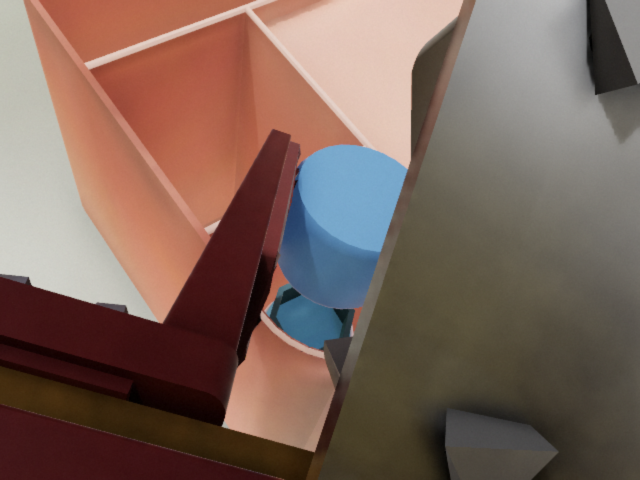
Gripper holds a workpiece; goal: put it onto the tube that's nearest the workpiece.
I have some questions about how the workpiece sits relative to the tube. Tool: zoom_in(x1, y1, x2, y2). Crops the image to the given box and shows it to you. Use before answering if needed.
zoom_in(210, 160, 480, 430)
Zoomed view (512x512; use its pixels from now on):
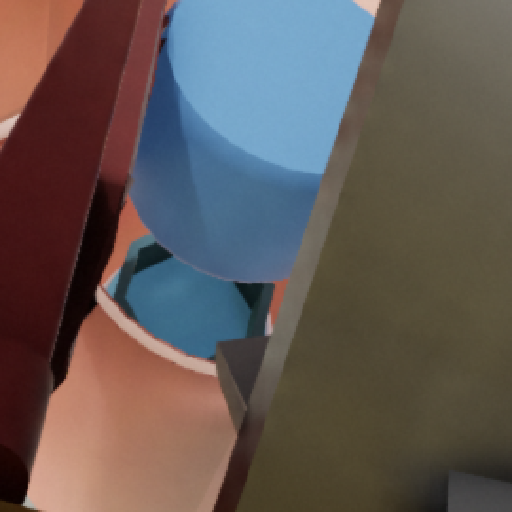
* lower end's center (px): (232, 189)
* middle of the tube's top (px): (195, 291)
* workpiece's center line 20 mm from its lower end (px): (292, 72)
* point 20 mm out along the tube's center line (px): (222, 219)
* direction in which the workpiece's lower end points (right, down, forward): [-0.28, 0.60, 0.75]
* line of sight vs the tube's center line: 25.3°
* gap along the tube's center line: 23 mm
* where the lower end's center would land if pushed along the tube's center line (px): (201, 275)
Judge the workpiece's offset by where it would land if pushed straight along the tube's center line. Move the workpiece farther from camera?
No
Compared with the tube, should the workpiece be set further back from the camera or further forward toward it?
Further forward
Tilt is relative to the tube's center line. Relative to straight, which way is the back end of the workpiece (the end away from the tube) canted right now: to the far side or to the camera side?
Far side
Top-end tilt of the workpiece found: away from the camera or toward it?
The top end is tilted 9.3° away from the camera.
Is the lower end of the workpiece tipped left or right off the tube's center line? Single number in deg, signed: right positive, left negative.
-4.3
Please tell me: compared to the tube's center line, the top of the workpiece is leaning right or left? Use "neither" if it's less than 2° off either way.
right
